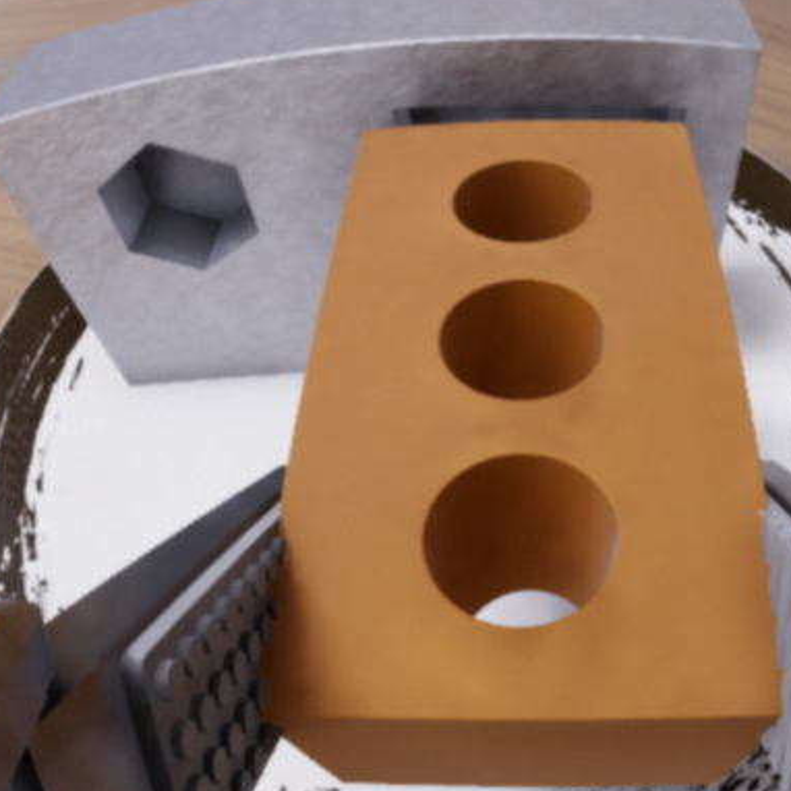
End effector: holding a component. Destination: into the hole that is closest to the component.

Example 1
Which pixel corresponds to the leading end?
(527, 203)
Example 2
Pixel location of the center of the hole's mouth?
(540, 181)
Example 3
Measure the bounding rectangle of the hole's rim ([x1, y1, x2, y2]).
[391, 106, 687, 252]
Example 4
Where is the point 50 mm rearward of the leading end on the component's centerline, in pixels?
(527, 425)
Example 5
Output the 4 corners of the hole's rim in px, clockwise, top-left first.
(391, 108), (687, 106), (665, 251), (416, 252)
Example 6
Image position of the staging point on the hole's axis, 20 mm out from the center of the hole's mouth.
(542, 246)
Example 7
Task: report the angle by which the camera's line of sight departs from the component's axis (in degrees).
38°
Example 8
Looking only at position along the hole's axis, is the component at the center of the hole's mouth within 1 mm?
no
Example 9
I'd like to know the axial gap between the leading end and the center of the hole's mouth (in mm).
15.1 mm
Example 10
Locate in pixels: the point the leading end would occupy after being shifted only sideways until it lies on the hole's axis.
(541, 229)
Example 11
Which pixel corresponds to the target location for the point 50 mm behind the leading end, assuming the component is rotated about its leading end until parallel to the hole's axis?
(527, 429)
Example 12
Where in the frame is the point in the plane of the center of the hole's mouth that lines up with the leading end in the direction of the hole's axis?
(527, 156)
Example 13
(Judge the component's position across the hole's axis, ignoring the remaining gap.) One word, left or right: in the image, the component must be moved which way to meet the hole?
right
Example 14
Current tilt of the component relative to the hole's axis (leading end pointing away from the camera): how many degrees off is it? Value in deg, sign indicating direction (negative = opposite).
1
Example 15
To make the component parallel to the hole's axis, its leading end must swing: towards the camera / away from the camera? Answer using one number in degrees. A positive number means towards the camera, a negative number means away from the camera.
1
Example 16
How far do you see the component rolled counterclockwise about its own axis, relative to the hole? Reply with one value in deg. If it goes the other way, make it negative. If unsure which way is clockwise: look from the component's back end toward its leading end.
1
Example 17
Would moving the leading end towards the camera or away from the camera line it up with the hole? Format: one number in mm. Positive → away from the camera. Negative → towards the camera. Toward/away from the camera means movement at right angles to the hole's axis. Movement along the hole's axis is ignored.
6.2
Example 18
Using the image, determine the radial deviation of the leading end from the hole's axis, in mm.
6.7 mm
